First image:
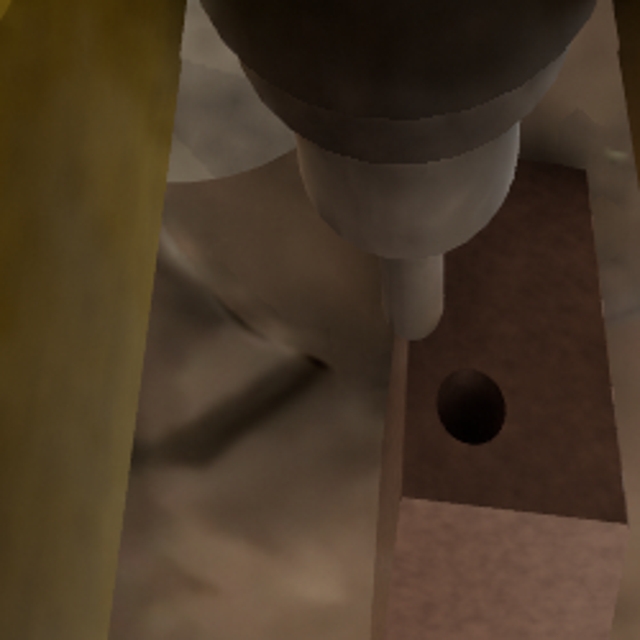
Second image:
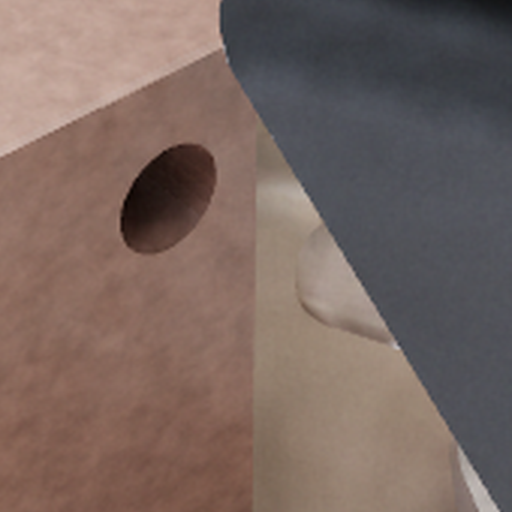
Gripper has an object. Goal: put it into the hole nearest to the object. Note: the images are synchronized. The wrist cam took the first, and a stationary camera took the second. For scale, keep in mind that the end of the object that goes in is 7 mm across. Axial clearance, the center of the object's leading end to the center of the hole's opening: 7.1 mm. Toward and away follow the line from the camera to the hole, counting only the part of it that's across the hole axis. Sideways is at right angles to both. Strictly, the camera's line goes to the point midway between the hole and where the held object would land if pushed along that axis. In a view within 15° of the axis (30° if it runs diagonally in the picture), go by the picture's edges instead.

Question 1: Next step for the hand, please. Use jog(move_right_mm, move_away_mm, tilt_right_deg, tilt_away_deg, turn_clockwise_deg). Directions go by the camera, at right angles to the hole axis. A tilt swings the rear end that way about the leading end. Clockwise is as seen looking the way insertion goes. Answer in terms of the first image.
jog(7.7, -3.9, 4, 15, 0)
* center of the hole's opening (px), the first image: (471, 405)
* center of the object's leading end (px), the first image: (413, 305)
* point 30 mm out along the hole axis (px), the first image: (502, 187)
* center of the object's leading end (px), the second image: (332, 268)
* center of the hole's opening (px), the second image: (168, 199)
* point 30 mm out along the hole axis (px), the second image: (493, 440)
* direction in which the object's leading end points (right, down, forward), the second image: [-0.70, -0.26, 0.66]
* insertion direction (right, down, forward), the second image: [-0.65, -0.51, 0.56]
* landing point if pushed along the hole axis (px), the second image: (257, 213)
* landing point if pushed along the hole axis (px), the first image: (407, 354)
